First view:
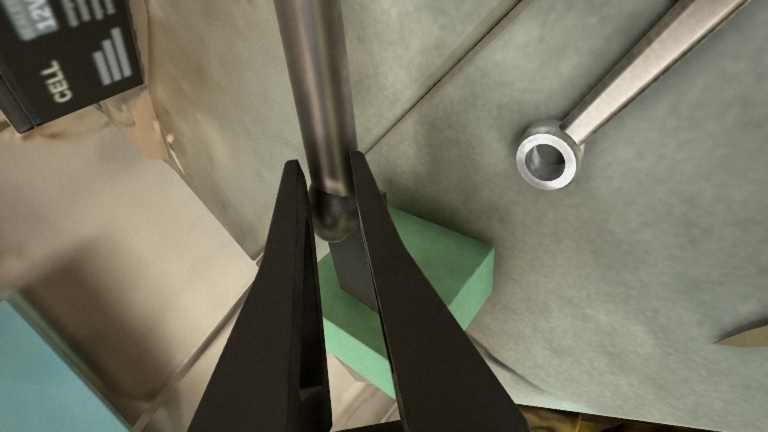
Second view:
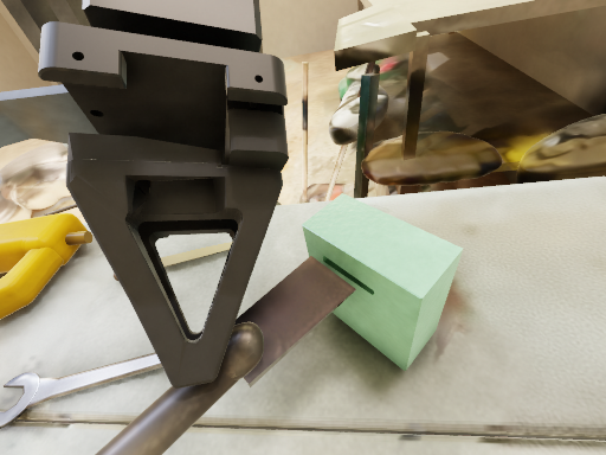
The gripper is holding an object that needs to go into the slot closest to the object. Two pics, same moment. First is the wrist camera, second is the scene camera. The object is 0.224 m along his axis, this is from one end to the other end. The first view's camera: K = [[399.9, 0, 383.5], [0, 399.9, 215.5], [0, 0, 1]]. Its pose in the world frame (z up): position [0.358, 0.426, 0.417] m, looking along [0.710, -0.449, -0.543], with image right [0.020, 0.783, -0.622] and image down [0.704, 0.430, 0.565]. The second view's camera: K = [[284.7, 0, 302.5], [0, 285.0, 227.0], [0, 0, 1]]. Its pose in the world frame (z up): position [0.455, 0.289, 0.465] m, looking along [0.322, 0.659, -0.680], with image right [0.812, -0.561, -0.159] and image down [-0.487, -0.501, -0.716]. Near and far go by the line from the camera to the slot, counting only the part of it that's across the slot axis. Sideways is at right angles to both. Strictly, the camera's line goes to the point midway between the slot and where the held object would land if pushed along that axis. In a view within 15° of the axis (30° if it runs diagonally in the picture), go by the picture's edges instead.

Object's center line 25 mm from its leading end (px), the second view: (294, 306)
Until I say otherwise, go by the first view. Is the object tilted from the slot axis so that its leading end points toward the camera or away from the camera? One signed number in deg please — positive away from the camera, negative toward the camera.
-0.5
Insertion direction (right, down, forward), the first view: [0.14, 0.76, 0.63]
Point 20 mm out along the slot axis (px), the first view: (360, 270)
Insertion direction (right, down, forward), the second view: [0.72, -0.56, 0.42]
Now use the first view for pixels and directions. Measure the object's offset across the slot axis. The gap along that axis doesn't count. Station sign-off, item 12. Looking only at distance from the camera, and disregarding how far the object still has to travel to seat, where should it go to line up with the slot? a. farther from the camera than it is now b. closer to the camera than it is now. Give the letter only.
a
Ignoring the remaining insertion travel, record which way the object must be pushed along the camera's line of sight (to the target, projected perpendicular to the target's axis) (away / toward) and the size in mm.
Away, 5.9 mm
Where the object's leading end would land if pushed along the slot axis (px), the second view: (339, 264)
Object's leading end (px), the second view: (332, 271)
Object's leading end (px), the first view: (367, 304)
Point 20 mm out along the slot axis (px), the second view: (319, 300)
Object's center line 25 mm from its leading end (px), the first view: (360, 261)
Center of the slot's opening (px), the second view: (346, 274)
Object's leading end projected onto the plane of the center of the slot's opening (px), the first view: (370, 313)
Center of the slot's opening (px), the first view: (368, 302)
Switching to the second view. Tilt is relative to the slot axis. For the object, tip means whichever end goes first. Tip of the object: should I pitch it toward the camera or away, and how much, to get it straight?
Away, 3.2°
